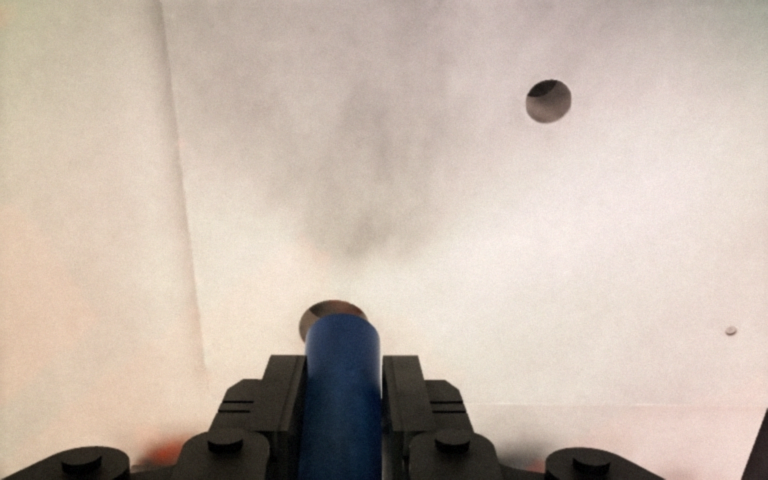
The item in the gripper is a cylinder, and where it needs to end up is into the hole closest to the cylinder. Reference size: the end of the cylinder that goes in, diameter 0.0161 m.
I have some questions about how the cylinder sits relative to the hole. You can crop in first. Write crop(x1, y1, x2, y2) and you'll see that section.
crop(210, 40, 650, 480)
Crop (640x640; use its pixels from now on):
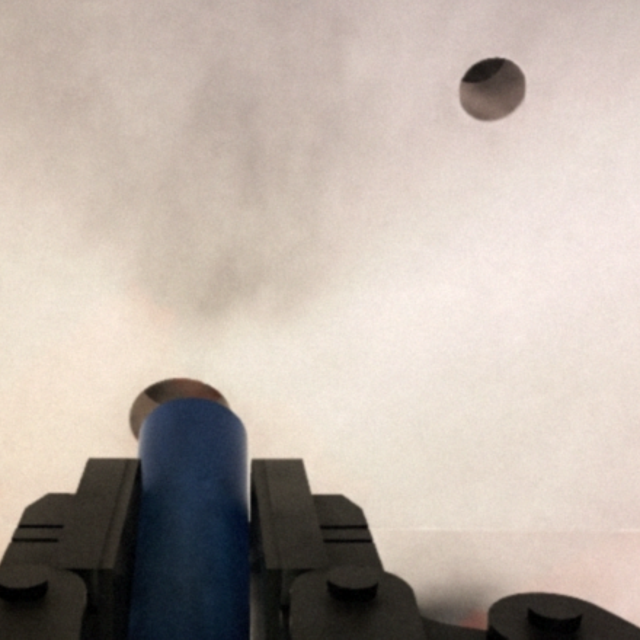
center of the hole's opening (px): (181,420)
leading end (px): (193,436)
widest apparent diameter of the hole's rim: 102 px
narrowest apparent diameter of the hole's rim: 81 px
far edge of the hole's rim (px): (179,460)
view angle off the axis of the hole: 38.3°
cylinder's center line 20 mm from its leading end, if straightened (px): (189,532)
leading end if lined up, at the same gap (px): (176,491)
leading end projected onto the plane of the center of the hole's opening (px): (196,368)
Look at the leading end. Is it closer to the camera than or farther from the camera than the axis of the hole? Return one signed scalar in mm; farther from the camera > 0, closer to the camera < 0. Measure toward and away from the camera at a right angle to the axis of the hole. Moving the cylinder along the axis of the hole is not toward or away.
-11
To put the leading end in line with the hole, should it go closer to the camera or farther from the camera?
farther
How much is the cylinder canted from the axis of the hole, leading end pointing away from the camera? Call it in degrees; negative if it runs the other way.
-3.3
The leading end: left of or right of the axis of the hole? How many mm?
2 mm right
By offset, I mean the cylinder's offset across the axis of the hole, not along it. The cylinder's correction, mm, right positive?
-2 mm
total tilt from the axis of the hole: 3.3°
